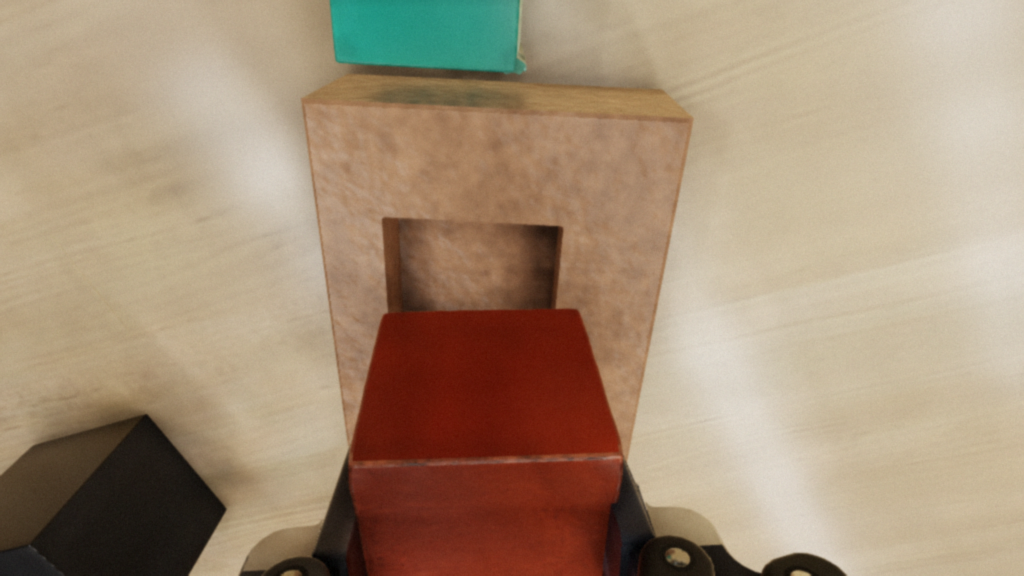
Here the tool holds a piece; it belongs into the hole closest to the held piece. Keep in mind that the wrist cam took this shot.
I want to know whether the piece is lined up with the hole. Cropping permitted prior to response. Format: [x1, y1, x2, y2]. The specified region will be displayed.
[280, 106, 750, 576]
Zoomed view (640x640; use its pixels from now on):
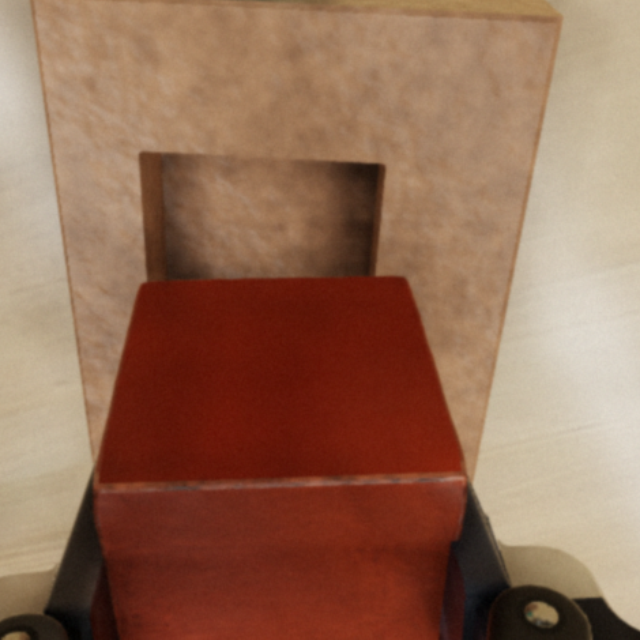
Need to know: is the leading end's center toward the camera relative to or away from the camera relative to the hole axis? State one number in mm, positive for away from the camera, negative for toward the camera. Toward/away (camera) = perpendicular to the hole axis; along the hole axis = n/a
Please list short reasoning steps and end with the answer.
Leading end at (275, 380), hole at (260, 263)
Gap along the axis ≈ 24.6 mm
Pushed straight in, it lands at (284, 312)
Its miss has a component of 44.3 px away from the camera
Scale that way ≈ 3.72 px/mm
Offset = 44.3 / 3.72 = 11.9 mm
Final answer: 11.9
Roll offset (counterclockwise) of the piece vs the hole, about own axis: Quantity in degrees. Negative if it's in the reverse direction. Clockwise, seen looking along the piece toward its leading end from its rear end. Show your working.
Across its leading end, its midline runs from (149, 383) to (399, 376)
Matched to the hole, that would run from (149, 380) to (398, 379)
So it's rolled about 2° counterclockwise
Final answer: 2
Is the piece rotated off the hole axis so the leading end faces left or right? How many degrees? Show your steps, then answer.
Leading end at (275, 380)
50 mm back along its center line: (279, 600)
If it were straight, that would be at (247, 597)
The difference has a component of 32.9 px right
At about 6.82 px/mm, that's 32.9 / 6.82 = 4.8 mm
Its rear end leans asin(4.8 / 50) = 6° that way, so its leading end points left
Final answer: Left, 6°
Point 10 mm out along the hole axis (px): (255, 287)
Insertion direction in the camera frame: [0.04, -0.48, 0.87]
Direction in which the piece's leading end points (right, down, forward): [-0.06, -0.50, 0.87]
